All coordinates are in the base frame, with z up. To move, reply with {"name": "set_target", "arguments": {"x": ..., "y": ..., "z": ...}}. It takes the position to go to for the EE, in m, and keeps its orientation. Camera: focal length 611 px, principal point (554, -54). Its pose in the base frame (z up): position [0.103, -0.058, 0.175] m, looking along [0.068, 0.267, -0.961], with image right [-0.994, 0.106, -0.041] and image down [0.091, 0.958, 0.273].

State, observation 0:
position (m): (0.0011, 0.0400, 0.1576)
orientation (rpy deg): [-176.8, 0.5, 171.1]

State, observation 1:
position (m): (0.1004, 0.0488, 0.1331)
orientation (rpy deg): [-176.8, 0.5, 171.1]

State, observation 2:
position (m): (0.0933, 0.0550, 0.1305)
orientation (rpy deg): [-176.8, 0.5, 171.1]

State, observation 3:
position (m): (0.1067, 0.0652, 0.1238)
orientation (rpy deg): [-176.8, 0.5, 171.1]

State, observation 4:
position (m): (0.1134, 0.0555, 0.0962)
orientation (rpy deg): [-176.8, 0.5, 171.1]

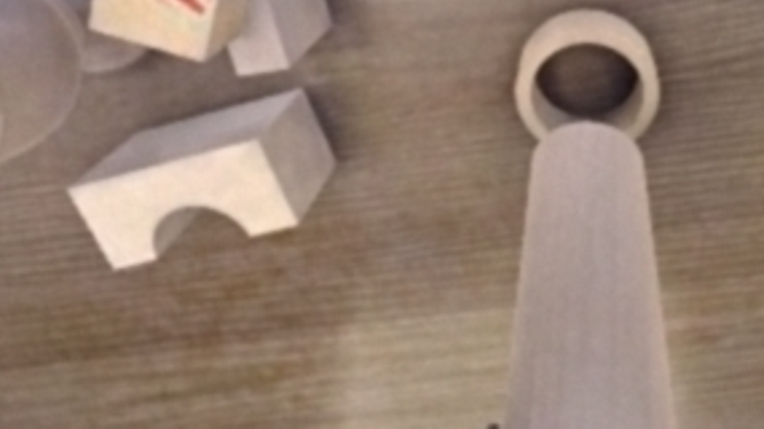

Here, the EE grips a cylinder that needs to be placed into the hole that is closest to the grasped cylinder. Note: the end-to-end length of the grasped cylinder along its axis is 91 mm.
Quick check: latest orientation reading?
[-176.8, 0.5, 171.1]
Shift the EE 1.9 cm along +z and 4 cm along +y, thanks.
{"name": "set_target", "arguments": {"x": 0.1134, "y": 0.0955, "z": 0.1152}}
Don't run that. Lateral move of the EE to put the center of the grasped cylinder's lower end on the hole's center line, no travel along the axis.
{"name": "set_target", "arguments": {"x": 0.1121, "y": 0.0420, "z": 0.0962}}
